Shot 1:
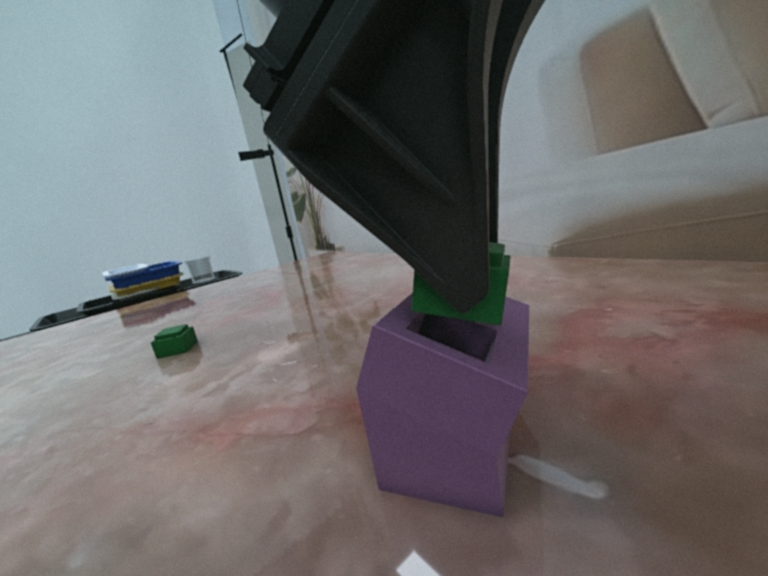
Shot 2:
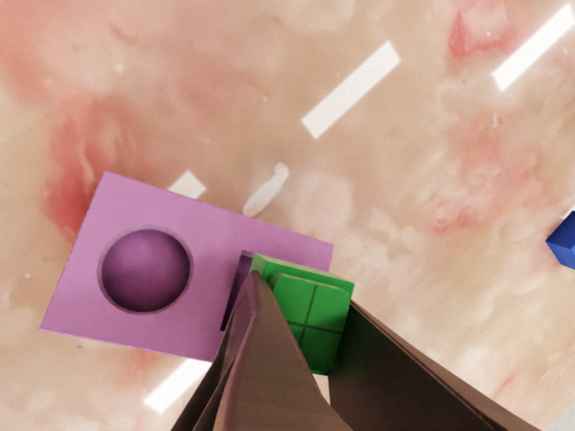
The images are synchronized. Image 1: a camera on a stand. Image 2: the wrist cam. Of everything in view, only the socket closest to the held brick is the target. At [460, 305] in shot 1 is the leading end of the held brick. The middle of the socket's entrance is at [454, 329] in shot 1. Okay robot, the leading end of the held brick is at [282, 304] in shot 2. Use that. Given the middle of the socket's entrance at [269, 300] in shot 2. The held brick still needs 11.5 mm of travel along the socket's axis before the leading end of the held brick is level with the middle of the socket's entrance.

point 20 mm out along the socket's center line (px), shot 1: [470, 285]
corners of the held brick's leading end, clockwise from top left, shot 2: [254, 252], [331, 273], [309, 353], [229, 339]
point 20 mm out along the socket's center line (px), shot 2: [287, 302]
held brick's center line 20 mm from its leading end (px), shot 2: [300, 321]
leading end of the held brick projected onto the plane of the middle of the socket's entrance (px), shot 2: [272, 303]
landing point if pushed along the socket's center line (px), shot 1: [451, 330]
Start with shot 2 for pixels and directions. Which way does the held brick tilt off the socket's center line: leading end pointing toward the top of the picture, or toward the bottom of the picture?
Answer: up
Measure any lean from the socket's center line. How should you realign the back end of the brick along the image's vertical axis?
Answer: Tilt it up
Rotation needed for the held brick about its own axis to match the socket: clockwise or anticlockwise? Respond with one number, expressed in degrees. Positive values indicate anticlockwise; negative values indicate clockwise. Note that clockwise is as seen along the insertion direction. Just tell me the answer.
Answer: -2
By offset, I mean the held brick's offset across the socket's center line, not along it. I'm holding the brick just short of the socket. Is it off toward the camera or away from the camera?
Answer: It's off away from the camera.
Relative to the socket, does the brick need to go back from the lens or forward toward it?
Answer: Forward toward the lens, 1.5 mm.
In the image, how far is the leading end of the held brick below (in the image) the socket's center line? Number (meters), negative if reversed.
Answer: 0.0010
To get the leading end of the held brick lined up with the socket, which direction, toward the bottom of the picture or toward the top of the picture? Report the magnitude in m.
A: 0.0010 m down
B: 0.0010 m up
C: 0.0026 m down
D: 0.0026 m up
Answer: B
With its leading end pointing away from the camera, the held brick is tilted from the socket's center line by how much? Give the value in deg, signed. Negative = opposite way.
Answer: 2
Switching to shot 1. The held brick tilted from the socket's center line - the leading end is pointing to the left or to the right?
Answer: right
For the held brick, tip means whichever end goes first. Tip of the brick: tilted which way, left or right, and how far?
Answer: 13° to the right
